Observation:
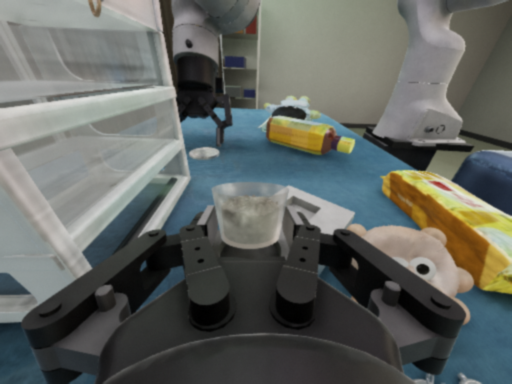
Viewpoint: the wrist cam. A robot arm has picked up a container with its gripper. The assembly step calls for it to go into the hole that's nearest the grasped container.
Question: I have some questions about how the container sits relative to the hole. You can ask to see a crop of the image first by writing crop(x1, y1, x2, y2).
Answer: crop(160, 180, 290, 310)
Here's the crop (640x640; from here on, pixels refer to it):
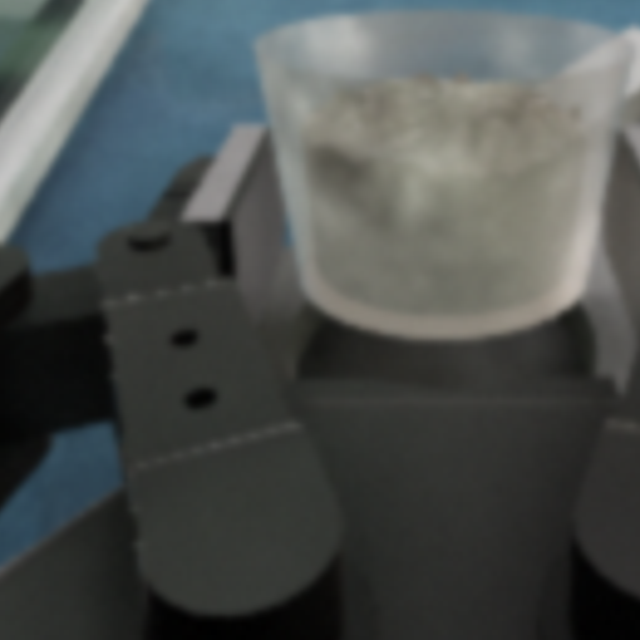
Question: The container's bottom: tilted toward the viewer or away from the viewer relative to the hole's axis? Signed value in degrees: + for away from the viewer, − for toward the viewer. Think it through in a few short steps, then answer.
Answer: If it were straight, the container would be seen about 46° from end-on
It's seen about 65° from end-on
Its tail end leans 65 - 46 = 19° away from the viewer, so its bottom points toward the viewer
Answer: -19
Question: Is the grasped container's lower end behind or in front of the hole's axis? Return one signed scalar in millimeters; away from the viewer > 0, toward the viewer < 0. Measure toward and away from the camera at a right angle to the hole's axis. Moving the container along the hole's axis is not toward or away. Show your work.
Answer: Bottom at x=444, y=275, hole at x=443, y=338
Gap along the axis ≈ 8.3 mm
Pushed straight in, it lands at x=443, y=310
Its miss has a component of 27.8 px away from the viewer
Scale that way ≈ 4.5 px/mm
Offset = 27.8 / 4.5 = 6.2 mm
Answer: 6.2
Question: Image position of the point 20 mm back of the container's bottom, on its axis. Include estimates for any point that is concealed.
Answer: x=444, y=161
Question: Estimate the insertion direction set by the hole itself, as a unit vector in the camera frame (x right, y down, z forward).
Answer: [-0.03, 0.85, 0.52]
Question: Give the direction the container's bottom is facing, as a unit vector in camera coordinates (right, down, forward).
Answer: [-0.01, 0.98, 0.21]
